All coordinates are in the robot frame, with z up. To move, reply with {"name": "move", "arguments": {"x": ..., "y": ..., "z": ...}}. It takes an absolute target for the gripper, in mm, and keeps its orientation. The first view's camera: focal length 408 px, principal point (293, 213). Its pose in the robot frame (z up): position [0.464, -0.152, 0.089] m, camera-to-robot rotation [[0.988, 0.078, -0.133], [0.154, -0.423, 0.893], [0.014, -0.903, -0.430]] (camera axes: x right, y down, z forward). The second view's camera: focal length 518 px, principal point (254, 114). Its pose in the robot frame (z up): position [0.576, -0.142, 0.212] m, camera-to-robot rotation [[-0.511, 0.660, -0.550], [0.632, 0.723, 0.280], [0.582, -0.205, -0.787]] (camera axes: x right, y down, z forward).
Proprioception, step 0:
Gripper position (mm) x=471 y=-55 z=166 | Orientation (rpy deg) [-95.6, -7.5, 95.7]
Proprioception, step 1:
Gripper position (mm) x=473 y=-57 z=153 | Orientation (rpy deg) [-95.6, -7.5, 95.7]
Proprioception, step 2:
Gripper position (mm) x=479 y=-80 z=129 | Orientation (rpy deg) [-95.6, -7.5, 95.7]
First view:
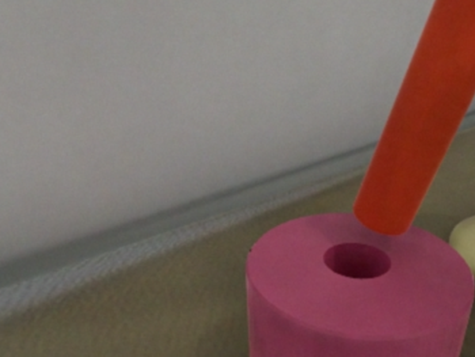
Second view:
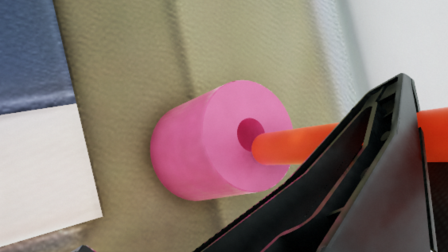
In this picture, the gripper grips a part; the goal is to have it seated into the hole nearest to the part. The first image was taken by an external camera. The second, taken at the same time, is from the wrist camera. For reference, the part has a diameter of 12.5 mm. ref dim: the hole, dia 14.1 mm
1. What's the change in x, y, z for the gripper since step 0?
x=8 y=-25 z=-37
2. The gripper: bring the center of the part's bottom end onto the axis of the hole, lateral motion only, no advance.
{"name": "move", "arguments": {"x": 475, "y": -86, "z": 129}}
